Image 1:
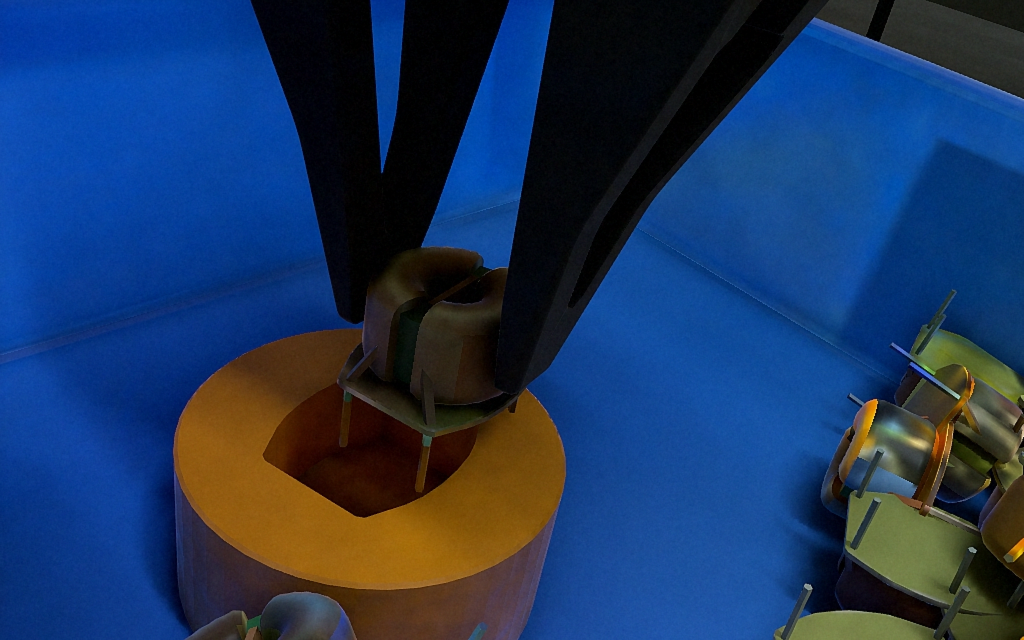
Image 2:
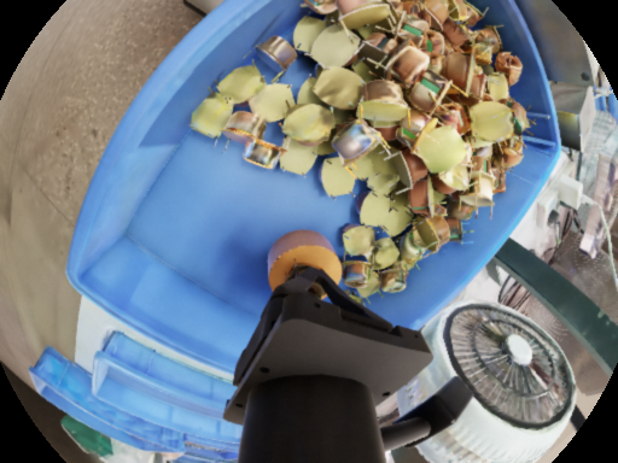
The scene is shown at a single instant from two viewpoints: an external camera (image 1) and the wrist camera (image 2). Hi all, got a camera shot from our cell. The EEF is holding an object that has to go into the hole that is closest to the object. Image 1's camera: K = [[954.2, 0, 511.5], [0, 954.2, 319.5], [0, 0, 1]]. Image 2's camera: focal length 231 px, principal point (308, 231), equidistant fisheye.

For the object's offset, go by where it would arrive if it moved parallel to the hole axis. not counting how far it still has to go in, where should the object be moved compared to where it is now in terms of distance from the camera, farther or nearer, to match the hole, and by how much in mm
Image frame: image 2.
farther, 9 mm

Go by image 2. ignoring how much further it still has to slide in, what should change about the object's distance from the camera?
make it farther

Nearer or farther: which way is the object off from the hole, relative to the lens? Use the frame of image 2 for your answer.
Nearer
